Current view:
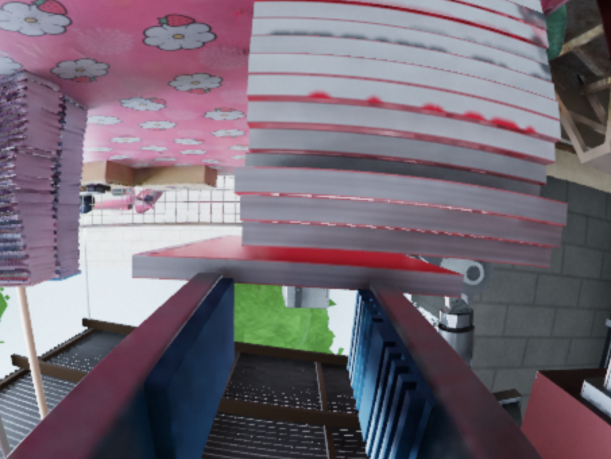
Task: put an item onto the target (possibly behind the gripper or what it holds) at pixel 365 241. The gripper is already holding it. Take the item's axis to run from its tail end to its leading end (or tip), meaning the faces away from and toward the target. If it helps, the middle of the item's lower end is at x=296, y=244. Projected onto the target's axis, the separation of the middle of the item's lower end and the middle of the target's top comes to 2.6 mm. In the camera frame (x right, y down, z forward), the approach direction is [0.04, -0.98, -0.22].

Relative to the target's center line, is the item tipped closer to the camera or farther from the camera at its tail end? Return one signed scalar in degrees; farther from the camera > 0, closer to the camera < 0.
0
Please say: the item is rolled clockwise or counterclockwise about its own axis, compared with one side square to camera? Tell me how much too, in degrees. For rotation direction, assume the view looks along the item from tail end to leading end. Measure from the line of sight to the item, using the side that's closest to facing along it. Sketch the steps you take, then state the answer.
Across its leading end, its midline runs from x=198, y=240 to x=394, y=252
Square to the camera, that would run from x=198, y=240 to x=395, y=252
So it's rolled about 1° clockwise
Final answer: 1° clockwise
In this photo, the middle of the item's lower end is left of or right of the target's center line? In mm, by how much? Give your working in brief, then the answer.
Leading end at x=296, y=244, target at x=365, y=241
Gap along the axis ≈ 2.6 mm
Pushed straight on, it lands at x=297, y=238
Its miss has a component of 68.4 px left
Scale that way ≈ 2.51 px/mm
Offset = 68.4 / 2.51 = 27.3 mm
Final answer: 27.3 mm left
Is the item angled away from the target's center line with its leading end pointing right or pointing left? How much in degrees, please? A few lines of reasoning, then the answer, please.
Leading end at x=296, y=244
10 mm back along its center line: x=295, y=269
If it were straight, that would be at x=295, y=269
The difference has a component of 0.5 px left
At about 2.49 px/mm, that's 0.5 / 2.49 = 0.2 mm
Its tail end leans asin(0.2 / 10) = 1° that way, so its leading end points right
Final answer: 1° right
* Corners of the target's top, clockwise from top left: x=239, y=247, x=273, y=232, x=411, y=241, x=551, y=269
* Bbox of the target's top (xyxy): [239, 232, 551, 269]
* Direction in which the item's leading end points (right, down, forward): [0.05, -0.97, -0.22]
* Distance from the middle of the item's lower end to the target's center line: 27.4 mm
